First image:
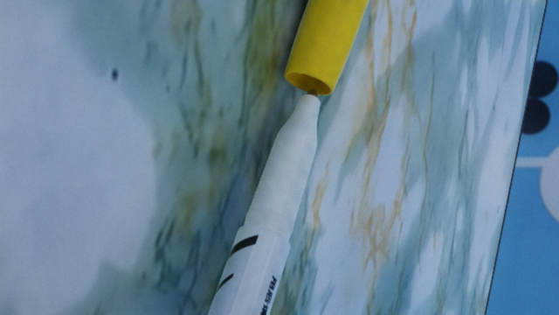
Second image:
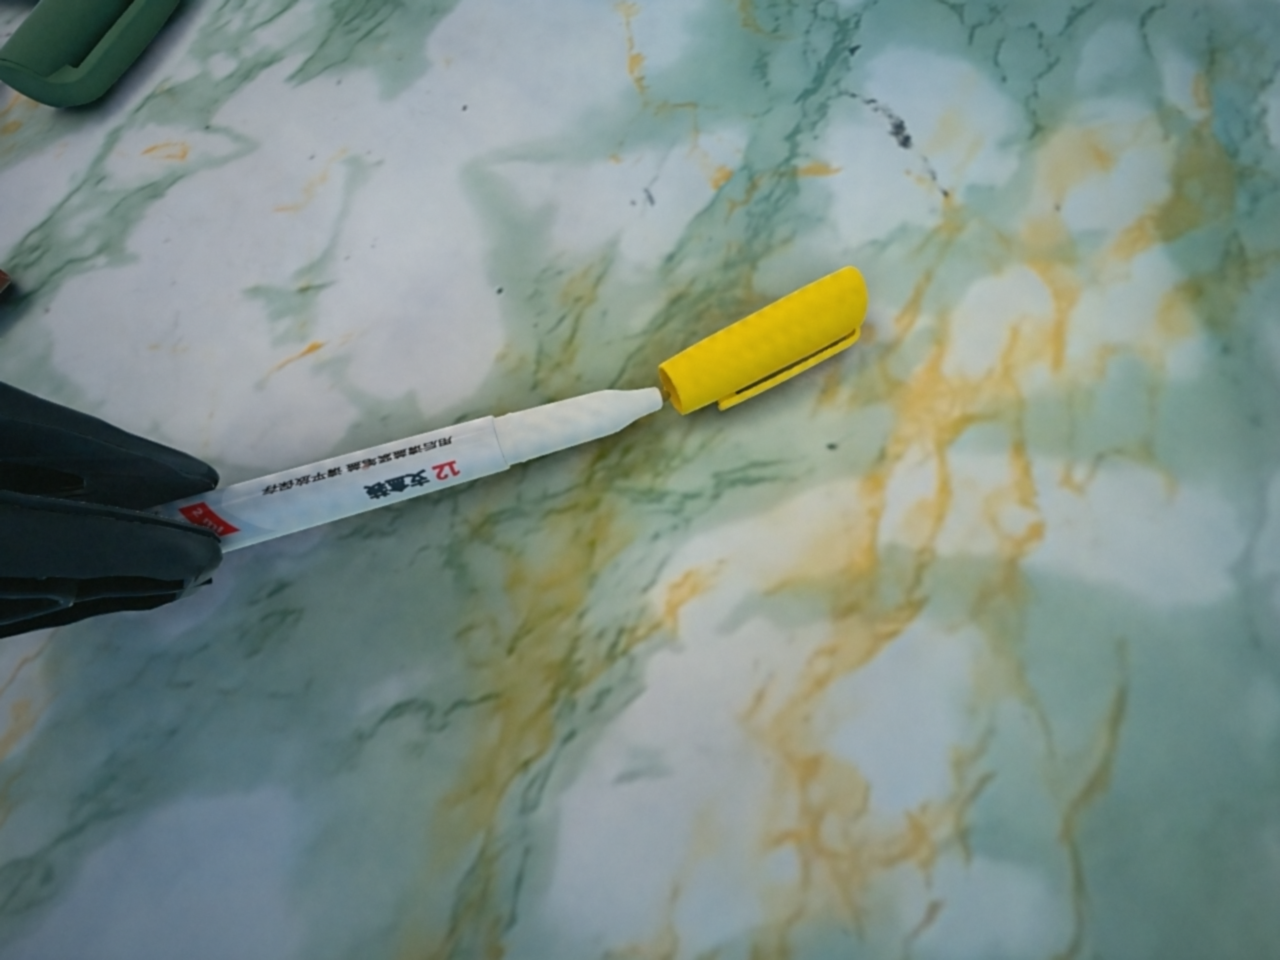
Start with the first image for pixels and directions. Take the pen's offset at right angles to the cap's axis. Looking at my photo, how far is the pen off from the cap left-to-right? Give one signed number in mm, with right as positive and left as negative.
+1.5 mm
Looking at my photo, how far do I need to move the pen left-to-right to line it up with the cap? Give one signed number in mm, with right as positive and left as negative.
-1.5 mm
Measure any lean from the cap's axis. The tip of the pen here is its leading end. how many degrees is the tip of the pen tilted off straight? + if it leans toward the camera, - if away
-11°
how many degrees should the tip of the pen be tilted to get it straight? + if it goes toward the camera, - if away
+11°
